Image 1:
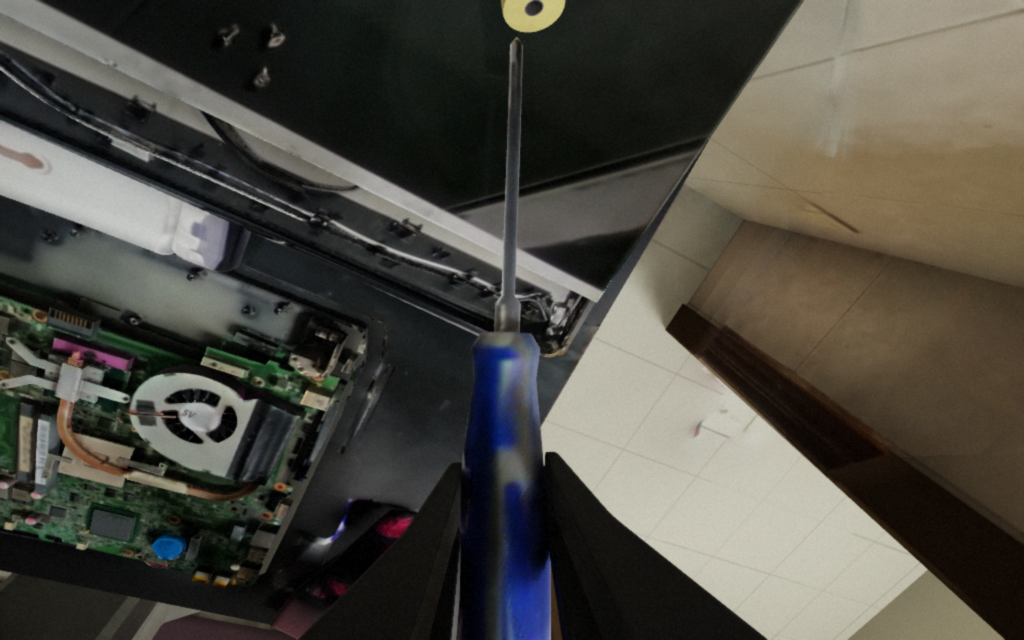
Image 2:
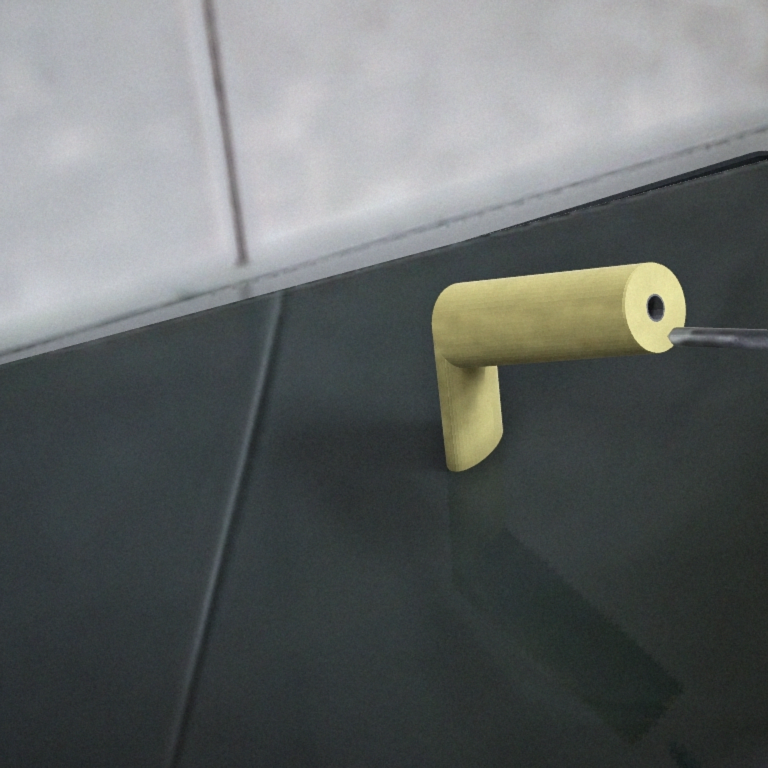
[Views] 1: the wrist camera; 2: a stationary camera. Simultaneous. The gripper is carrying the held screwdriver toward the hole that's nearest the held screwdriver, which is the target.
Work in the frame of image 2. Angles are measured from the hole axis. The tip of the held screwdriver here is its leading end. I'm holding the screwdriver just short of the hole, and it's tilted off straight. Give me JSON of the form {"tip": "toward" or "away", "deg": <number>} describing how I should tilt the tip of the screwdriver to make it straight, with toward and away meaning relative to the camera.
{"tip": "toward", "deg": 9}

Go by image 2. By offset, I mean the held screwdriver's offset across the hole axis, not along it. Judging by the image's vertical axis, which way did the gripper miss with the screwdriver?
Down

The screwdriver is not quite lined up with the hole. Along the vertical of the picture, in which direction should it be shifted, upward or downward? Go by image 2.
Upward

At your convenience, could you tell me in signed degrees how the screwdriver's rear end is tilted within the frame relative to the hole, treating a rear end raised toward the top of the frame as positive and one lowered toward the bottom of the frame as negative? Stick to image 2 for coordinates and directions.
-4°

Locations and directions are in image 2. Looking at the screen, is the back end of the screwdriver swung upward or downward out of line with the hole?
downward

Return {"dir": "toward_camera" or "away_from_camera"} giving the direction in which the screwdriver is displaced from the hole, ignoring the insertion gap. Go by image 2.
{"dir": "toward_camera"}

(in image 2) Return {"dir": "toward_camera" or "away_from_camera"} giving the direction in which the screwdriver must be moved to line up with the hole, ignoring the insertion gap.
{"dir": "away_from_camera"}

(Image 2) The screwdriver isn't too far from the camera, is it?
No, it isn't.
